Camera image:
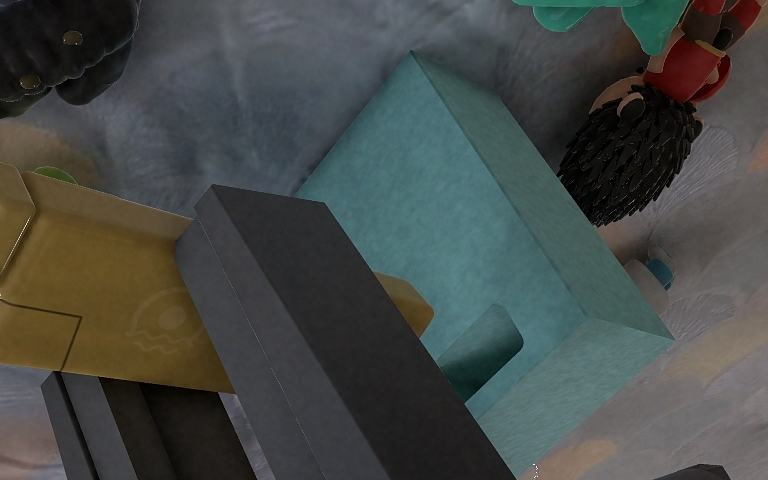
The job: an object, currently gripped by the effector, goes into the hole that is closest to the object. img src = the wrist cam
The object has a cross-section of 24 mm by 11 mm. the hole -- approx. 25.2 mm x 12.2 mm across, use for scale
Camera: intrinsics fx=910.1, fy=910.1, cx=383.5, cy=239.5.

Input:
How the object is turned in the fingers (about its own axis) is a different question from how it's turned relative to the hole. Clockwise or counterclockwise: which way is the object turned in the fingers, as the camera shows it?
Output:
counterclockwise
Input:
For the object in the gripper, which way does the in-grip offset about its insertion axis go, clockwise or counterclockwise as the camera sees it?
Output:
counterclockwise
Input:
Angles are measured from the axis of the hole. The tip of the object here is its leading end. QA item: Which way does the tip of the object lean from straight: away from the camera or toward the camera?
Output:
The tip leans 1.9° away from the camera.
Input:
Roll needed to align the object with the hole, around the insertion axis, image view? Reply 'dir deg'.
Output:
cw 12.5
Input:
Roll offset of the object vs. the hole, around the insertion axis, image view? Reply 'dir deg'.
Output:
ccw 12.5
